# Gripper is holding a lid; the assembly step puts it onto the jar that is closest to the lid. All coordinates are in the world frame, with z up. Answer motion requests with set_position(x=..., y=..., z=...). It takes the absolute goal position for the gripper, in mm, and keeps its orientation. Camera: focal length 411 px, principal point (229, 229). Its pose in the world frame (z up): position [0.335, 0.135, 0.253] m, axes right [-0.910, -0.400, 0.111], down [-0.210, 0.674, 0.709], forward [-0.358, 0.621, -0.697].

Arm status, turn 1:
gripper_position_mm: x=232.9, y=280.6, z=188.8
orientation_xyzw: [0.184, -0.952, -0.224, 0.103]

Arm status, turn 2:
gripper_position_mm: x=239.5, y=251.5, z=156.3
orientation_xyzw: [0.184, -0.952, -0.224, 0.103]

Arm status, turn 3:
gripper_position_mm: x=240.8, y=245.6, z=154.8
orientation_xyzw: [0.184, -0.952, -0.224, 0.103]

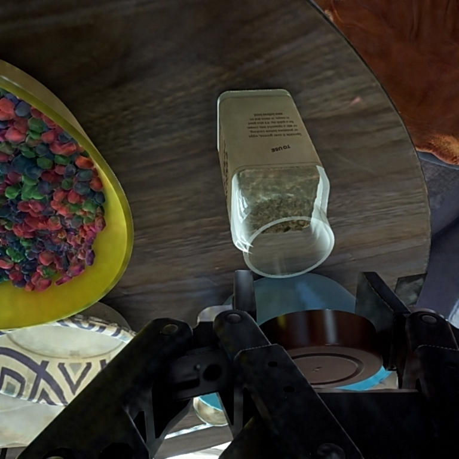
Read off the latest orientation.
[0.184, -0.952, -0.224, 0.103]
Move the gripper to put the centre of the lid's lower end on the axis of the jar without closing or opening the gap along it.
set_position(x=244.4, y=240.6, z=154.8)
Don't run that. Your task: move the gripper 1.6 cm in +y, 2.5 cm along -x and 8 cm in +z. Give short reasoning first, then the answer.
Now at x=240.8, y=245.6, z=154.8
Move by x=-25.0, y=16.0, z=80.0
x: 240.8 - 25.0 = 215.8
y: 245.6 + 16.0 = 261.6
z: 154.8 + 80.0 = 234.8
Answer: set_position(x=215.8, y=261.6, z=234.8)
